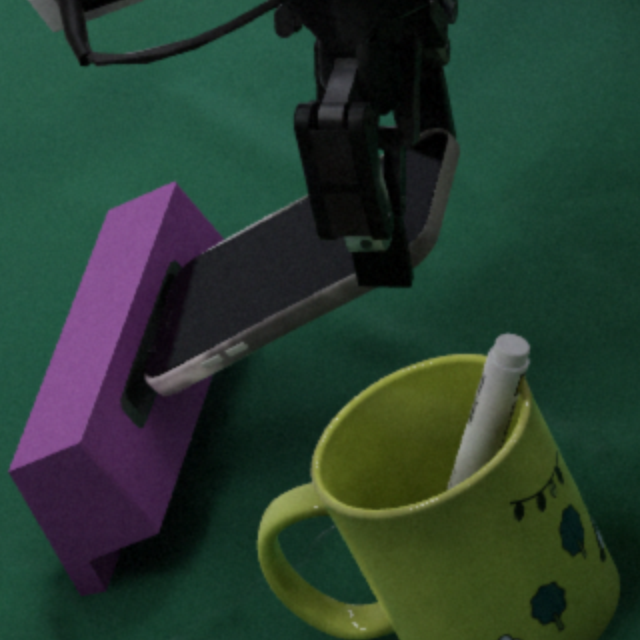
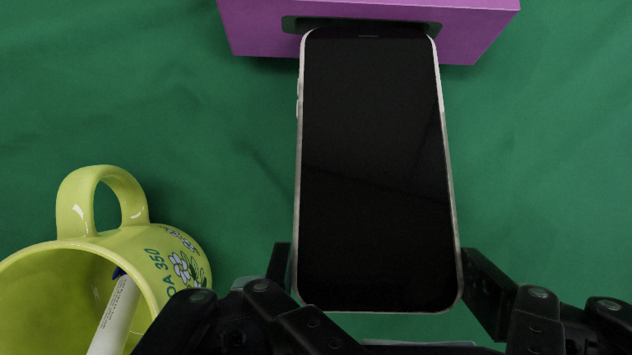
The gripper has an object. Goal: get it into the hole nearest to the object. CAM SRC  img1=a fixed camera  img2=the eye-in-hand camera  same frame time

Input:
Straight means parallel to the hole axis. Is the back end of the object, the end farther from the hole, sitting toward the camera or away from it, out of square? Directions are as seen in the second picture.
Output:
Toward the camera
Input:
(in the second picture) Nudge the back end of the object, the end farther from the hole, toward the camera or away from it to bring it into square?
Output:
Away from it
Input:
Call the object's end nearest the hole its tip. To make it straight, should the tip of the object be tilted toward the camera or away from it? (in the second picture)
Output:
The tip should be tilted 5° toward the camera.
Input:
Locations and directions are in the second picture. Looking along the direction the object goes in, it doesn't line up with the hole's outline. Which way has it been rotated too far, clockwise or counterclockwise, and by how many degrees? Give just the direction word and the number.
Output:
counterclockwise 2
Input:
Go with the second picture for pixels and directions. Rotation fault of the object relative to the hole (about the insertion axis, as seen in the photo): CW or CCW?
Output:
CCW
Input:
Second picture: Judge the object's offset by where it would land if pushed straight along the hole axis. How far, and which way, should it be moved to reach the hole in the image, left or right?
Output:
3.1 mm left
